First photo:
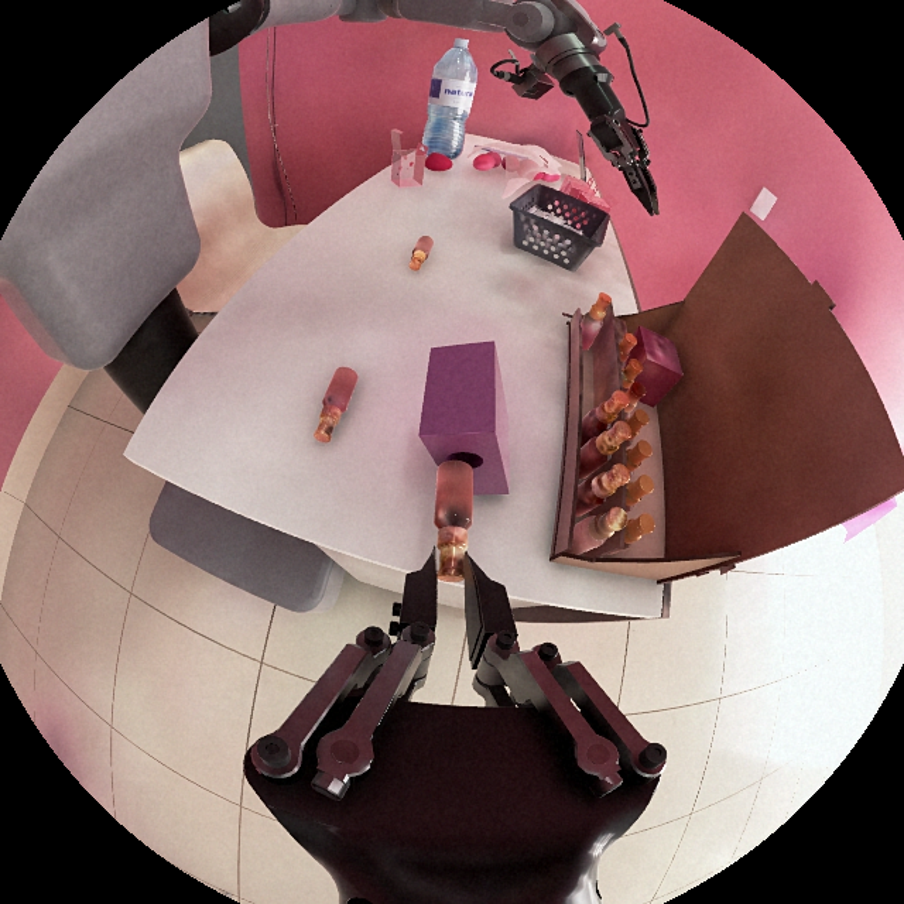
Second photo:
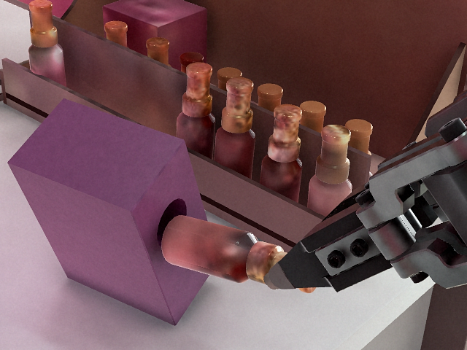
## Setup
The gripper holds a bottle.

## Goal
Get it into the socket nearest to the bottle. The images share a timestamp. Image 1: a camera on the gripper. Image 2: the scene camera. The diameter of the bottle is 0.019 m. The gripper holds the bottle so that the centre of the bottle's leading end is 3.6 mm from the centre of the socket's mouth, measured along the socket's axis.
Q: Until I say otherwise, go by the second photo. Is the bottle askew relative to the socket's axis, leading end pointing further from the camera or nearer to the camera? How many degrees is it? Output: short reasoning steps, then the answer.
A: If it were straight, the bottle would be seen about 63° from end-on
It's seen about 59° from end-on
Its tail end leans 63 - 59 = 4° nearer to the camera, so its leading end points further from the camera
So: further, 4°
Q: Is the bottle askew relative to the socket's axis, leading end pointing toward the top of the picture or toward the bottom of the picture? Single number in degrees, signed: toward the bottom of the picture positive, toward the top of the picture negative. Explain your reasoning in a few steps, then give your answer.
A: Leading end at [173, 238]
30 mm back along its center line: [242, 256]
If it were straight, that would be at [241, 265]
The difference has a component of 8.9 px toward the top of the picture
At about 2.77 px/mm, that's 8.9 / 2.77 = 3.2 mm
Its tail end leans asin(3.2 / 30) = 6° that way, so its leading end points toward the bottom of the picture
So: 6
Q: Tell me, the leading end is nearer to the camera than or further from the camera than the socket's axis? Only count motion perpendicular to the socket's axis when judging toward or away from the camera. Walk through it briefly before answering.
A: The second photo: leading end at [173, 238], socket at [172, 223]
The first photo: leading end at [455, 468], socket at [464, 460]
Let g be the gap along the axis, d the offset away from the second photo's camera, and s the offset downward in the second photo
s ≈ 5.1 mm
In the second photo it looks 2.6 mm out along the axis: 0.89 g + 0.46 d = 2.6
In the first photo it looks -4.7 mm across the axis (right is positive): 0.65 d - 0.76 s = -4.7
Solving: g = 3.6 mm, d = -1.3 mm
So: nearer
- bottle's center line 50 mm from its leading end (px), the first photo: [451, 560]
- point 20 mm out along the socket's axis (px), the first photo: [462, 496]
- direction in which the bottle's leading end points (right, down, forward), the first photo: [0.04, -0.82, 0.57]
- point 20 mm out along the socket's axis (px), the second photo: [216, 241]
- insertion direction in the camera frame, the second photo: [-0.86, -0.30, 0.42]
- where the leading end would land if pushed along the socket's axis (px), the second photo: [165, 235]
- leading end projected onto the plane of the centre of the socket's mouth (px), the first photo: [455, 462]
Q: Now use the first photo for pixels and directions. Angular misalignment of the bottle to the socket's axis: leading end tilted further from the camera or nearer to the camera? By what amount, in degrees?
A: further, 8°
